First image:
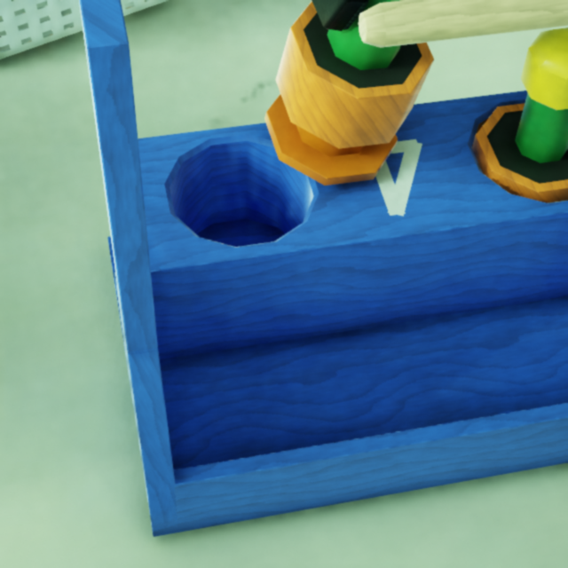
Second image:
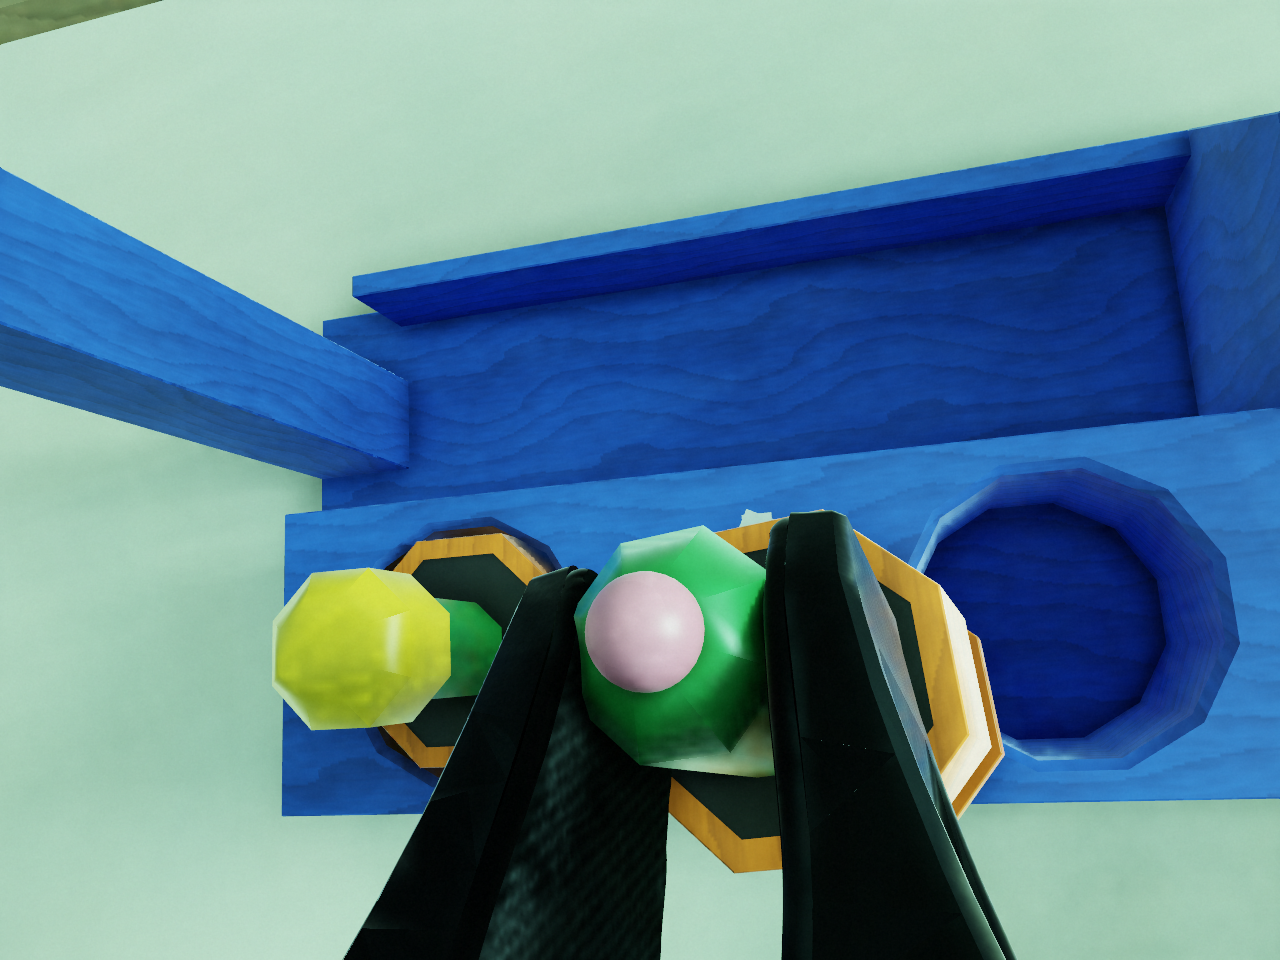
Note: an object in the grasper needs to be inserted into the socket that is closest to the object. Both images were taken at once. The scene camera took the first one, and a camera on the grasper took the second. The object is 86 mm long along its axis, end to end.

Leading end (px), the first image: [329, 133]
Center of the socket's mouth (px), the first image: [241, 188]
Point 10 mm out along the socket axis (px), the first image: [241, 166]
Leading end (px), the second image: [857, 715]
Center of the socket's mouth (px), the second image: [1061, 611]
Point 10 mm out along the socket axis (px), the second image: [1070, 608]
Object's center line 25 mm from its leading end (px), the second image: [816, 699]
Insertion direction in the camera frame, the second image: [0.27, 0.16, 0.95]
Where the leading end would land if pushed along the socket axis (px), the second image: [859, 713]
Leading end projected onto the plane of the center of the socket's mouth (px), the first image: [328, 144]

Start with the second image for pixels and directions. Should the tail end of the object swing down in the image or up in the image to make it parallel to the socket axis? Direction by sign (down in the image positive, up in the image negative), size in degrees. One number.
8

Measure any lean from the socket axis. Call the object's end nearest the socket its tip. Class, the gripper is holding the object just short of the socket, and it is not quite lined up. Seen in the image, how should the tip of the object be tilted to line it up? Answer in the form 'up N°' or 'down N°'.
up 8°

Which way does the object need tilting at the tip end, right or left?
Left

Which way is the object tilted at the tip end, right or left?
Right

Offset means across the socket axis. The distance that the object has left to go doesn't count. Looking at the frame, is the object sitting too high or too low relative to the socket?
Too low

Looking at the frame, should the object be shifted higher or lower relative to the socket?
Higher
